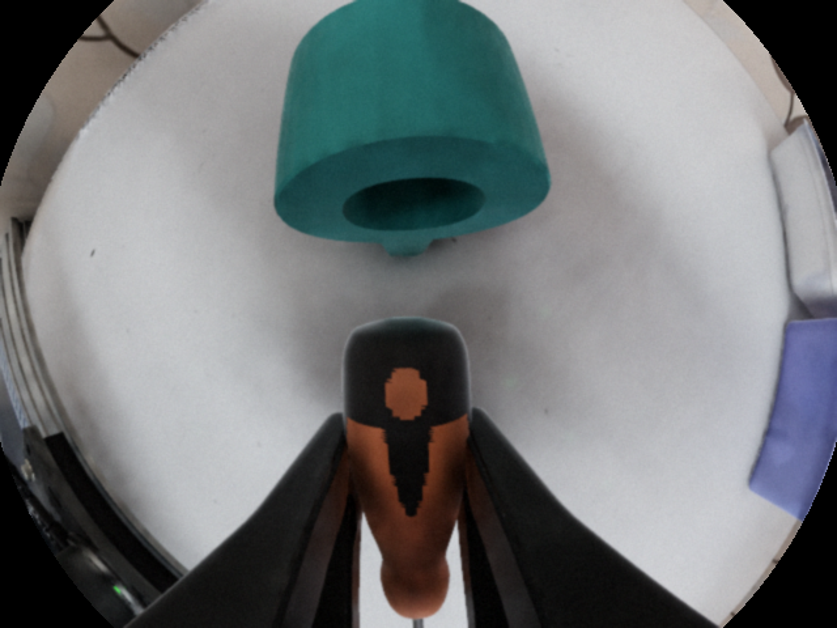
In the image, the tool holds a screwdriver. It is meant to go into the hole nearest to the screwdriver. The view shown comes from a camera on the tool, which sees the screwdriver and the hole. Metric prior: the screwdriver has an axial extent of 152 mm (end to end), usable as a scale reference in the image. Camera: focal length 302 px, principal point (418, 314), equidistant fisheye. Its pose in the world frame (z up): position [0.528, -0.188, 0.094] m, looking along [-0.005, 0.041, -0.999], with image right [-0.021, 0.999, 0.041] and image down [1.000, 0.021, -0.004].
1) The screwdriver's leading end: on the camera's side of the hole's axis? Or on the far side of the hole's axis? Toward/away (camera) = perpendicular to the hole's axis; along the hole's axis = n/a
Far side
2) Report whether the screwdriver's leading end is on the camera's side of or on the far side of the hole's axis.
Far side
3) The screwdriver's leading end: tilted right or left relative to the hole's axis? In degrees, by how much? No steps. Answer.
3.4° right
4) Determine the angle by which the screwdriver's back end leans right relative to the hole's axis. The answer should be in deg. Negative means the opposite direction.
-3.4
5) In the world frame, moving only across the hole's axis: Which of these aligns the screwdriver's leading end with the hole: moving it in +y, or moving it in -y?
+y
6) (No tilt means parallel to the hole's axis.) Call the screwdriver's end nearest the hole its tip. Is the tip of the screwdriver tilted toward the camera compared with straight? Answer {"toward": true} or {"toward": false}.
{"toward": true}
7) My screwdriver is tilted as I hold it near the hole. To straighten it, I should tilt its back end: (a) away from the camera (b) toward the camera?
b
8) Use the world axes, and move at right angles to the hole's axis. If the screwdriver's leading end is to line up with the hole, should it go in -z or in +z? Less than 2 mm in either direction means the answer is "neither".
+z
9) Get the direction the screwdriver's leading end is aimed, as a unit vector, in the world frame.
[-1.00, -0.05, 0.08]
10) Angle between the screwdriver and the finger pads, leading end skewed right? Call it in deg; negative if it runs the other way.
-0.1
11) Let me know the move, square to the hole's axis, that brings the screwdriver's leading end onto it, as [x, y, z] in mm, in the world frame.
[-0.3, 3.1, 2.7]
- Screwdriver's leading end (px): (404, 318)
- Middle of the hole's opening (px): (414, 209)
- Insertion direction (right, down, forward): [-0.08, -1.00, 0.00]
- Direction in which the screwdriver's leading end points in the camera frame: [-0.02, -1.00, -0.07]
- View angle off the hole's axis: 70.2°
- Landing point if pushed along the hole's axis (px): (396, 216)
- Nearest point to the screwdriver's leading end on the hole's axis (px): (423, 316)
